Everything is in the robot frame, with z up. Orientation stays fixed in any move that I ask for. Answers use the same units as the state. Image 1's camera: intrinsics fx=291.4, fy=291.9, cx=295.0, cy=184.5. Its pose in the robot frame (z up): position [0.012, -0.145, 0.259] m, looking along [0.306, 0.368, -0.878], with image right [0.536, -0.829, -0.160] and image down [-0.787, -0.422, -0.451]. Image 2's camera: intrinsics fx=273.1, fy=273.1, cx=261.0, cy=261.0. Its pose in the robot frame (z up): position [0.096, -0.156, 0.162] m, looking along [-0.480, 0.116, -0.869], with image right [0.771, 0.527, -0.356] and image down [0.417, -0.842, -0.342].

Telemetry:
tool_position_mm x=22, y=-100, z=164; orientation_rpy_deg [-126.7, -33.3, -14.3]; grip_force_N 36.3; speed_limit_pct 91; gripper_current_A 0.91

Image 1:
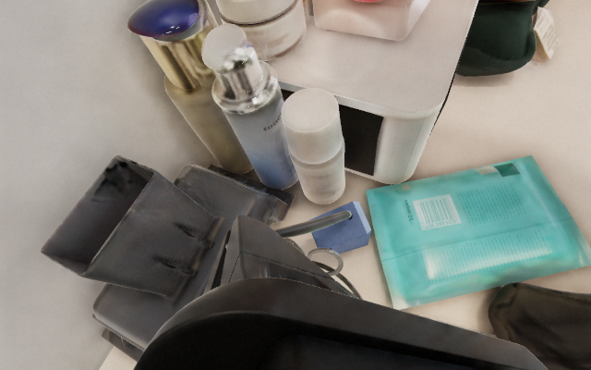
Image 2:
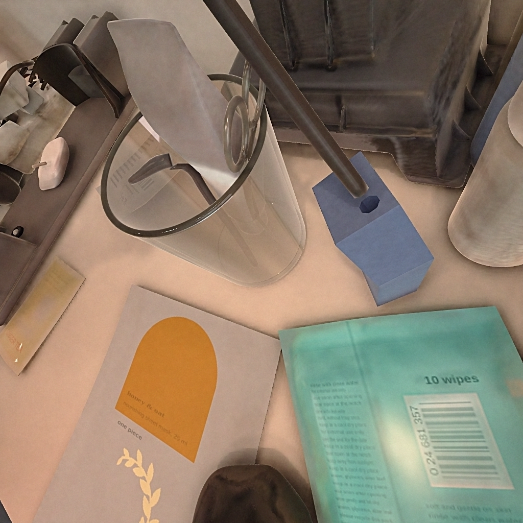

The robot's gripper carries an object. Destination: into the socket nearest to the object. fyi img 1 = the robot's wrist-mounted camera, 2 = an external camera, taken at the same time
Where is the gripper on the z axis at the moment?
164
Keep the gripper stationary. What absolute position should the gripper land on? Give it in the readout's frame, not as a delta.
x=22, y=-100, z=164
